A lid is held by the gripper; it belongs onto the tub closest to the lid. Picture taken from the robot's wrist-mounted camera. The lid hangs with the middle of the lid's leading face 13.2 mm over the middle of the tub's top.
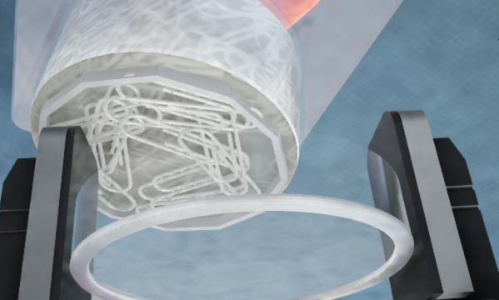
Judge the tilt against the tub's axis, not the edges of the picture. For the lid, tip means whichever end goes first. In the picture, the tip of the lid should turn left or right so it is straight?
right
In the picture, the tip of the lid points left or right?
left
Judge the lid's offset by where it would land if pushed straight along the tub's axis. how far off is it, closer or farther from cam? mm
closer, 7.0 mm
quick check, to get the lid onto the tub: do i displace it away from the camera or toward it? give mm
away from the camera, 7.0 mm
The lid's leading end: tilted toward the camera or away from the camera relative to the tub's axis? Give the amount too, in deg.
8 degrees toward
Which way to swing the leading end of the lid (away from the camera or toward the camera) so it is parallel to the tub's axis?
Away
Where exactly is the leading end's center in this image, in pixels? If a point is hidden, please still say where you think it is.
x=238, y=212
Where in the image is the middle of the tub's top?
x=161, y=167
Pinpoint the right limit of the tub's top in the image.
x=285, y=185
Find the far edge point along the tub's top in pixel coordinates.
x=158, y=230
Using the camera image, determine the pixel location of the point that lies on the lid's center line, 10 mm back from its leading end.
x=242, y=262
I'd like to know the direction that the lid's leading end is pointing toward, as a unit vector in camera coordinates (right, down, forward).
[-0.06, -0.86, 0.50]
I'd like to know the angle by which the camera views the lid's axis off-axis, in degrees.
67
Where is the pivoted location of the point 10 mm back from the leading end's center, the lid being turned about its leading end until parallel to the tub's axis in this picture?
x=234, y=259
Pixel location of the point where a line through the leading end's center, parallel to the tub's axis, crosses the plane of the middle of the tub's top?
x=243, y=159
